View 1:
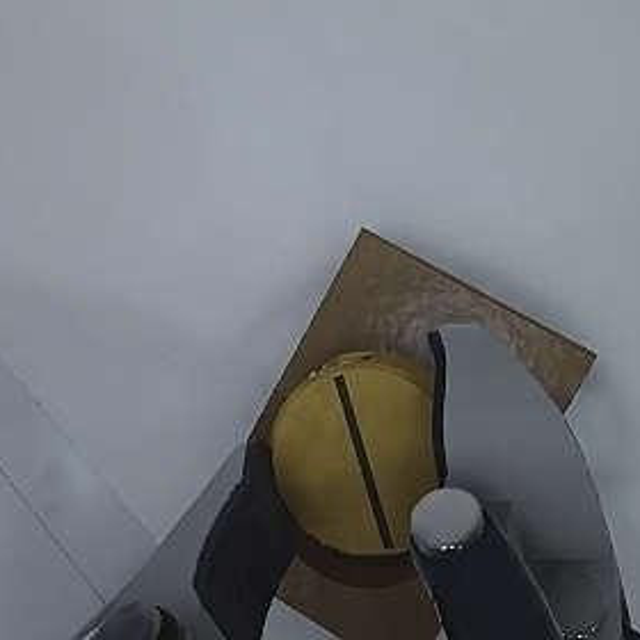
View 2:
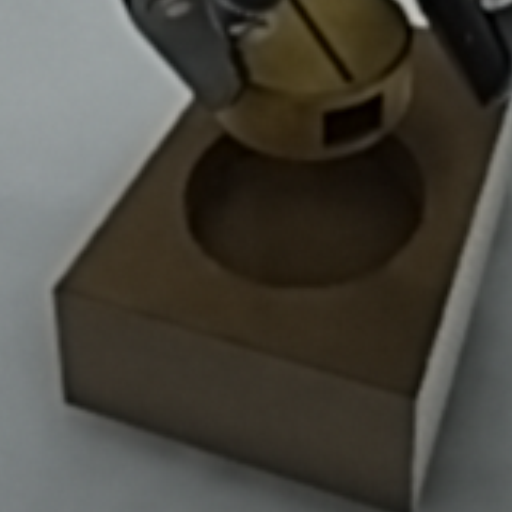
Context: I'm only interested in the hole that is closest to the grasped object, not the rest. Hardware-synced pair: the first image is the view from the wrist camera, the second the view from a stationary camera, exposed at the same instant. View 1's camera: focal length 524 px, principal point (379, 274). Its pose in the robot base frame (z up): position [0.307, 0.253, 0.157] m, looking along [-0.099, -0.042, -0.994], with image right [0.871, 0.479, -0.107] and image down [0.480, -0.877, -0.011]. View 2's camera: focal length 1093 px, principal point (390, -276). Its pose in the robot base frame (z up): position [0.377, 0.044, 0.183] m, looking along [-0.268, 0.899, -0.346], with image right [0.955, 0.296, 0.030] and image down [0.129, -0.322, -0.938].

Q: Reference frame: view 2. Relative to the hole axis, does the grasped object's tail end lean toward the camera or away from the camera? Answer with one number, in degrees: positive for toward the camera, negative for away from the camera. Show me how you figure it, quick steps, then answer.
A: If it were straight, the grasped object would be seen about 51° from end-on
It's seen about 48° from end-on
Its tail end leans 51 - 48 = 3° toward the camera, so its leading end points away from the camera
=> 3

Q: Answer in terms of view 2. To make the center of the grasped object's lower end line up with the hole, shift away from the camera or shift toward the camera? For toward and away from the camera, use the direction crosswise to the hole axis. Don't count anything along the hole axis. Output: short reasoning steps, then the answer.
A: View 2: leading end at (311, 89), hole at (305, 189)
View 1: leading end at (374, 434), hole at (364, 495)
Let g be the gap along the axis, d the offset away from view 2's camera, and s the offset to the right in view 2
s ≈ 1.0 mm
In view 2 it looks 18.6 mm out along the axis: 0.73 g + 0.69 d = 18.6
In view 1 it looks -12.8 mm out along the axis: 0.4 g - 0.9 d - 0.17 s = -12.8
Solving: g = 8.6 mm, d = 17.9 mm
=> toward
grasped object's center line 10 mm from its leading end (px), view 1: (367, 451)
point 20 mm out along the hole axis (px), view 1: (351, 534)
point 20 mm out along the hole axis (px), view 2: (306, 102)
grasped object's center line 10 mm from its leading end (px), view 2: (311, 49)
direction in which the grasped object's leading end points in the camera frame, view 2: [-0.02, 0.92, 0.39]
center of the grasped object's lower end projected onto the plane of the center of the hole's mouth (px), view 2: (311, 124)
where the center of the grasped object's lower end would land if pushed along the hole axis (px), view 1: (378, 424)
